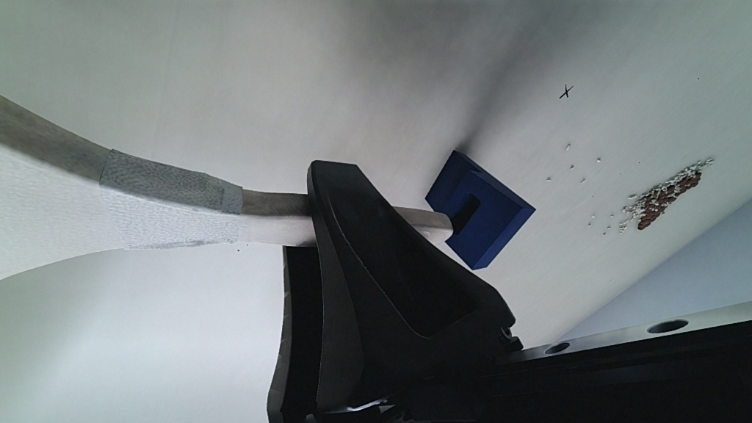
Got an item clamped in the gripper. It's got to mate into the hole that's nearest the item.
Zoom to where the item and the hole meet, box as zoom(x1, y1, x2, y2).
zoom(410, 170, 550, 310)
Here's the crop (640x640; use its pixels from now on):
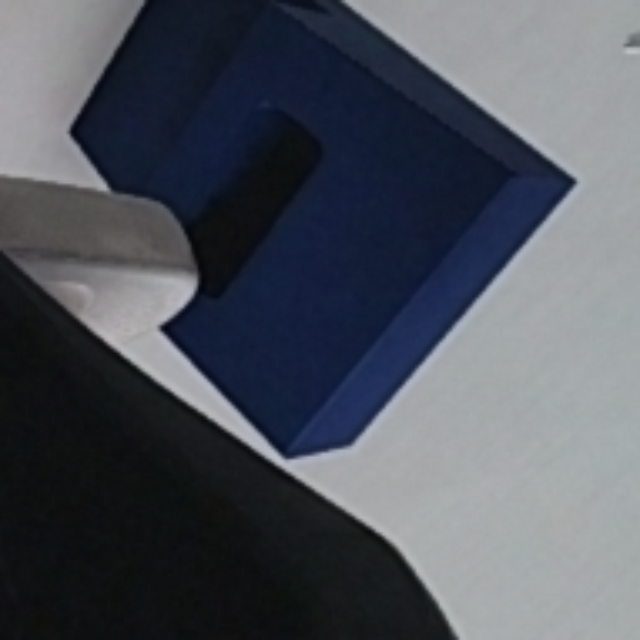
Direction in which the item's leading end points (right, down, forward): [0.81, 0.11, 0.58]
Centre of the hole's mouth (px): [237, 202]
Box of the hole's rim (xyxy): [156, 94, 329, 307]
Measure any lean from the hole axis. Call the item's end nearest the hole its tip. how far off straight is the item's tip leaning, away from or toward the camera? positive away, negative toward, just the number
-3°
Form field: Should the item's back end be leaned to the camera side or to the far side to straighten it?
The back end should be leaned 3° to the camera side.
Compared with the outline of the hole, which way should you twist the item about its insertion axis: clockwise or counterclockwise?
Twist it counterclockwise.
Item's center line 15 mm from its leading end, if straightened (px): [70, 293]
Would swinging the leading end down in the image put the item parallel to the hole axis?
No
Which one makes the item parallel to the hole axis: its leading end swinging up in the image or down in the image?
Up
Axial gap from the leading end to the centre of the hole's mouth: 12.7 mm
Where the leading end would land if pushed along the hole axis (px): [213, 287]
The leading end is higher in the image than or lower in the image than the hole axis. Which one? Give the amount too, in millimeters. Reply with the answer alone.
Lower, 10.7 mm
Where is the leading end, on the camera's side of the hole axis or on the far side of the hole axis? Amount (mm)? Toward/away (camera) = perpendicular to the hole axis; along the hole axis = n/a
Far side, 3.7 mm
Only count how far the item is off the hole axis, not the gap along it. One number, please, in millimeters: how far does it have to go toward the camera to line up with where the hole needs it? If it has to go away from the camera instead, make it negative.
+3.7 mm
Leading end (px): [152, 289]
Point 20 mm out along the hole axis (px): [139, 198]
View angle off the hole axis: 32 deg
